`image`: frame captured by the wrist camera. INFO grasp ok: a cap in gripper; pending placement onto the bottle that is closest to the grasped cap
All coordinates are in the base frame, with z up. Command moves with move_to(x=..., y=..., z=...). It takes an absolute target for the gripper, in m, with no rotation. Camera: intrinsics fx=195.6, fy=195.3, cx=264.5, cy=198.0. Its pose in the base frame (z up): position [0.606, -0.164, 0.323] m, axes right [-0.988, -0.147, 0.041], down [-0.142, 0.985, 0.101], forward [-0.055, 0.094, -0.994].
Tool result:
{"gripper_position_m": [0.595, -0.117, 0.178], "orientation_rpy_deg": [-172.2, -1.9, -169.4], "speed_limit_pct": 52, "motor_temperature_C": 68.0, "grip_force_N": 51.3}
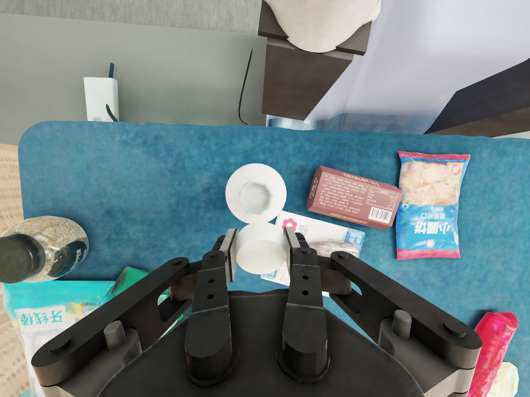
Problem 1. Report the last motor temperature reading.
68.0 C
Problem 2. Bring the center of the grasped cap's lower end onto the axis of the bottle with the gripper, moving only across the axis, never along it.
move_to(x=0.603, y=-0.146, z=0.178)
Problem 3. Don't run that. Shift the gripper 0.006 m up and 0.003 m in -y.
move_to(x=0.595, y=-0.120, z=0.184)
